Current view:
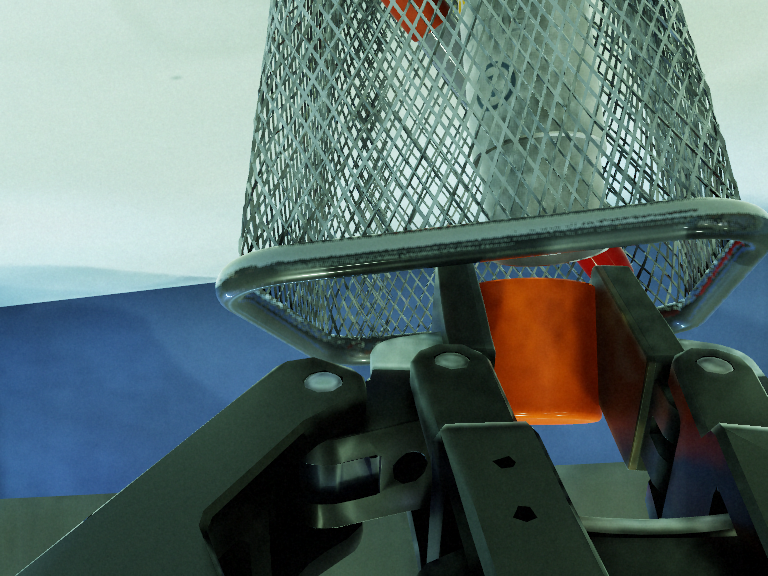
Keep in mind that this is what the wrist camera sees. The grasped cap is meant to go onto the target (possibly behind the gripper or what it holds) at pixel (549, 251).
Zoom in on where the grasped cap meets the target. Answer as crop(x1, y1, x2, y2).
crop(390, 170, 720, 500)
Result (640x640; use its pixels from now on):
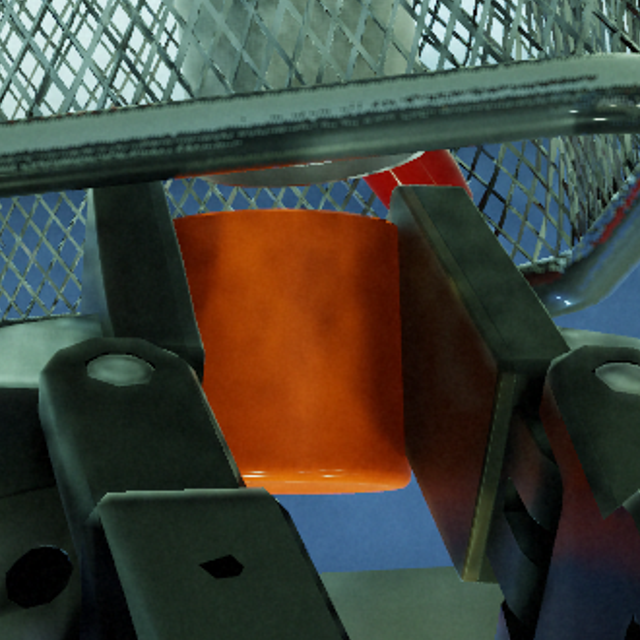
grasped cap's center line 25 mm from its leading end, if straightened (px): (292, 484)
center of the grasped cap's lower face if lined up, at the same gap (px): (316, 226)
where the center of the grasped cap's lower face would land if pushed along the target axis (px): (259, 169)
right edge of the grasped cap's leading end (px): (404, 232)
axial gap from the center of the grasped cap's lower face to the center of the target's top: 7 mm
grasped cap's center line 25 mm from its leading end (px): (271, 486)
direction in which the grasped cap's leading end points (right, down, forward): [0.01, -0.98, 0.20]
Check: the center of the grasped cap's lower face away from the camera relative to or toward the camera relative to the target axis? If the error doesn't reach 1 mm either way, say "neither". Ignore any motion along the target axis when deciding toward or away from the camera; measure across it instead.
away
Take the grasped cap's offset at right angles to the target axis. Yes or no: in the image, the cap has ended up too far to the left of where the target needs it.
Yes
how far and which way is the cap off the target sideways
5 mm left
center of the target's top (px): (309, 158)
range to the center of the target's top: 17.4 cm
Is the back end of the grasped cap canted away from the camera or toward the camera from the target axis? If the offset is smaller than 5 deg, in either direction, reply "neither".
neither
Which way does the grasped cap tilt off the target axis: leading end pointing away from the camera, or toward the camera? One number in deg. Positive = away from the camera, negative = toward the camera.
-1
